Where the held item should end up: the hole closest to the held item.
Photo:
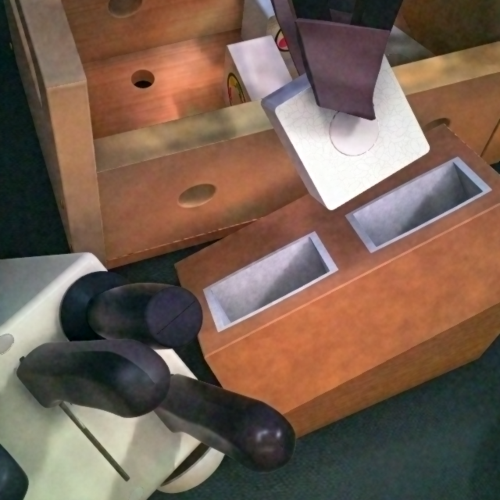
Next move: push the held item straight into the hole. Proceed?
No. Tilt the held item's rear end 4.6 degrees to the right and 13.1 degrees nearer to the camera, pivoting on its leading end. Roll it 4.5 degrees clockwise, as seen from its rear end. Move the held item 10.5 mm to the right and 16.3 mm further from the camera. Then guide it straight in.
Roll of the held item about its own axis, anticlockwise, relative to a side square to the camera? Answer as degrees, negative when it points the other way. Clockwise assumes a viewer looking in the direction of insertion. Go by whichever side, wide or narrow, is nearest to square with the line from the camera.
11.0
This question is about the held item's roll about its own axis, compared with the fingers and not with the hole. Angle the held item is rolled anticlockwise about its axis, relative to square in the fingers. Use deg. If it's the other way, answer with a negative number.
9.1
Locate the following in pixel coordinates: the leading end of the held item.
(369, 174)
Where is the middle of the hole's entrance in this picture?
(415, 203)
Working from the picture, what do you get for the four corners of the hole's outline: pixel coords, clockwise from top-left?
(352, 213), (452, 161), (483, 192), (376, 247)
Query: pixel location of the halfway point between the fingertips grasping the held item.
(337, 113)
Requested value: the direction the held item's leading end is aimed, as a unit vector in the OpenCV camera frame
[0.48, 0.81, 0.33]
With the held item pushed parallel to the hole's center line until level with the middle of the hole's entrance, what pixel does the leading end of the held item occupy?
(397, 240)
